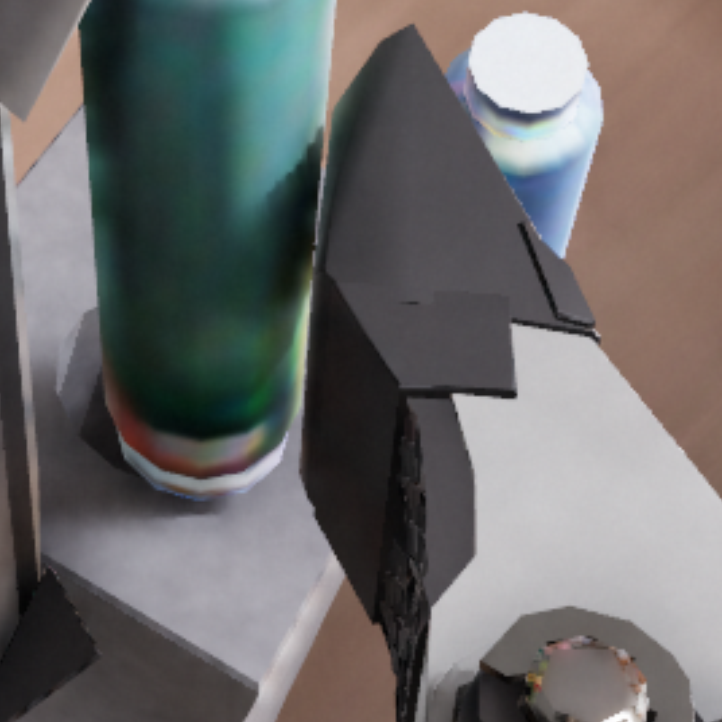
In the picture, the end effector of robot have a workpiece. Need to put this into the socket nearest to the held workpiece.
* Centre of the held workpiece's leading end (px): x=202, y=420
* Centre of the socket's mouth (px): x=170, y=385
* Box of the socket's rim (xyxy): [57, 292, 281, 486]
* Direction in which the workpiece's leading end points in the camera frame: [0.05, 0.62, 0.79]
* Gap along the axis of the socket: 3.2 mm
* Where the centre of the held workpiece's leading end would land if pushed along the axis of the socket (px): x=194, y=441

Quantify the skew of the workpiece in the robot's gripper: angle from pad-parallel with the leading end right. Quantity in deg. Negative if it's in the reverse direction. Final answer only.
-0.5

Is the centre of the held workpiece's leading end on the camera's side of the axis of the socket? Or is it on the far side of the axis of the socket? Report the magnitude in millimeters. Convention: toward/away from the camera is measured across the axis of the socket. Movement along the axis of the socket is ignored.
Camera's side, 4.4 mm

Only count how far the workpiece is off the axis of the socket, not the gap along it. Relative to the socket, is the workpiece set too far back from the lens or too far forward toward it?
Too far forward toward the lens, 4.4 mm.

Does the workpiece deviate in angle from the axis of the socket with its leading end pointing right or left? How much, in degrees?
Right, 10.3°

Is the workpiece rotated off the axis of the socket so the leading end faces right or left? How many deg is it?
Right, 10.3°

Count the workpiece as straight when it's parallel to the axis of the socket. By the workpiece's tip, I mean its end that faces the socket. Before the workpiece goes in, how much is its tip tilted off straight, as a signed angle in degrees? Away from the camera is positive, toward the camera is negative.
+8.3°
